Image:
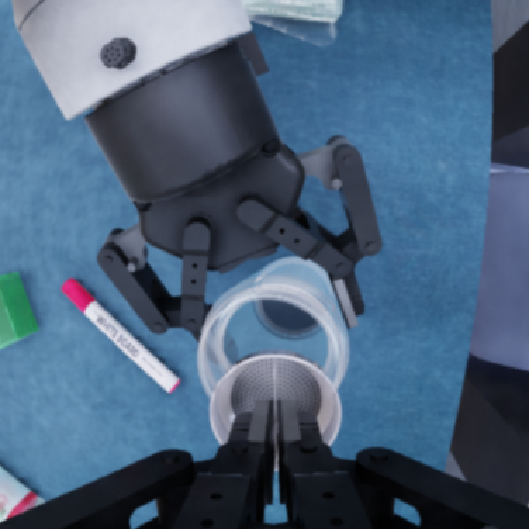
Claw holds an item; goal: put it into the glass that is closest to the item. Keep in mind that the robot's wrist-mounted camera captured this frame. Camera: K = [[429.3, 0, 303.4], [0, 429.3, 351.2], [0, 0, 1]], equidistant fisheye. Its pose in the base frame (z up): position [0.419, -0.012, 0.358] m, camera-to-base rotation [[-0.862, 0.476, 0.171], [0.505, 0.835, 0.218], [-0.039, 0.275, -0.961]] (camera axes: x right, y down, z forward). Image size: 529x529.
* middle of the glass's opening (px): (268, 365)
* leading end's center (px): (276, 400)
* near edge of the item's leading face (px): (291, 354)
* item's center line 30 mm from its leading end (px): (274, 438)
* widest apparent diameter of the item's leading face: 102 px
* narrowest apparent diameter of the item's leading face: 91 px
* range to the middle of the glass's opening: 17.8 cm
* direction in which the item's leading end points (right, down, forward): [-0.04, -0.34, 0.94]
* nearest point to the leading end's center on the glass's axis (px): (266, 369)
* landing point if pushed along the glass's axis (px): (277, 394)
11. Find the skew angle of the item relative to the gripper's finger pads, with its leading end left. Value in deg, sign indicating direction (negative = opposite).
-0.7
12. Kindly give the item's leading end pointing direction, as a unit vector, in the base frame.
[0.03, -0.10, -0.99]
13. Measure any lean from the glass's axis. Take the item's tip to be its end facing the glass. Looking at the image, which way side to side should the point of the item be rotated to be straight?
Right
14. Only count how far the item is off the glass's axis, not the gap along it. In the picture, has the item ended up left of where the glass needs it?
No
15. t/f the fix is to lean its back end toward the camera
true
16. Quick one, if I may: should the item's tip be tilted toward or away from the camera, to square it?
Away
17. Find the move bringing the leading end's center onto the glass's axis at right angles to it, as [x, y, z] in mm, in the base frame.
[-3.5, -13.0, 0.0]
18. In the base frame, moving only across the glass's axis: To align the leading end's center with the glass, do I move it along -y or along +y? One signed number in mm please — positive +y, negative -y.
-13
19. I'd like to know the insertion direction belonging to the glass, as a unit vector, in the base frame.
[0.00, 0.00, -1.00]
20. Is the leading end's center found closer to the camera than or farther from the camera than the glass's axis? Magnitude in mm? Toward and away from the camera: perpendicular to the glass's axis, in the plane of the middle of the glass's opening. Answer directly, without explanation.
farther, 11 mm
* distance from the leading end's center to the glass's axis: 14 mm
